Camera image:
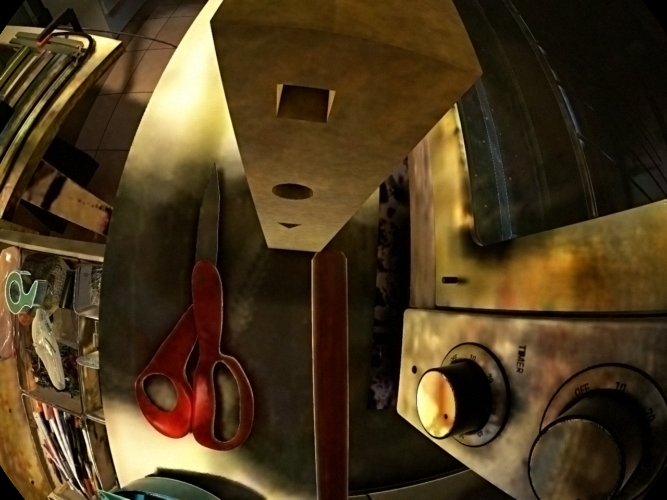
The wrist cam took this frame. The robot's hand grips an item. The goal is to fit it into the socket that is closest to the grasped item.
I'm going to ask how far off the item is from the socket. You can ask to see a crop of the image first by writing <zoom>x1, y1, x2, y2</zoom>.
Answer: <zoom>180, 70, 470, 360</zoom>
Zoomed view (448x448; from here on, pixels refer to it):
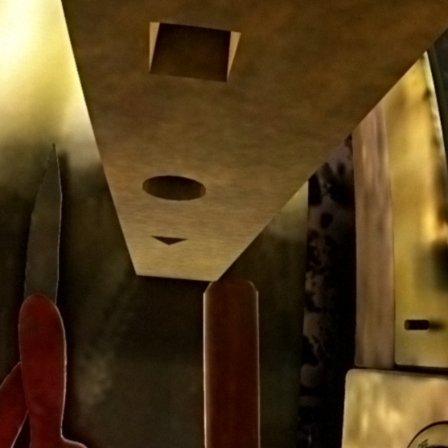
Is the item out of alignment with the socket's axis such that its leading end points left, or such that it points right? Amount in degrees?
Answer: left, 4 degrees
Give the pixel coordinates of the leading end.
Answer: (230, 282)
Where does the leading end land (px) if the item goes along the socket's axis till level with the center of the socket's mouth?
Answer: (236, 184)
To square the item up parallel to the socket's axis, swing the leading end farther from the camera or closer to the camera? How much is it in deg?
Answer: closer, 2 degrees
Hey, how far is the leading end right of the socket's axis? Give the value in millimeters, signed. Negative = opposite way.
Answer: 11.1
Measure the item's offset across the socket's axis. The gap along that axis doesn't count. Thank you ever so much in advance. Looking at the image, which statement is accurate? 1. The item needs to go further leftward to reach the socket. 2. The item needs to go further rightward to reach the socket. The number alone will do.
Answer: 1
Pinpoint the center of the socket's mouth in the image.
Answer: (174, 189)
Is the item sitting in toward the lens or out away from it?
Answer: in
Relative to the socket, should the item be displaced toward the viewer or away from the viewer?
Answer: Away from the viewer
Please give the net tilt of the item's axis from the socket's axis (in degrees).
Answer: 4 degrees
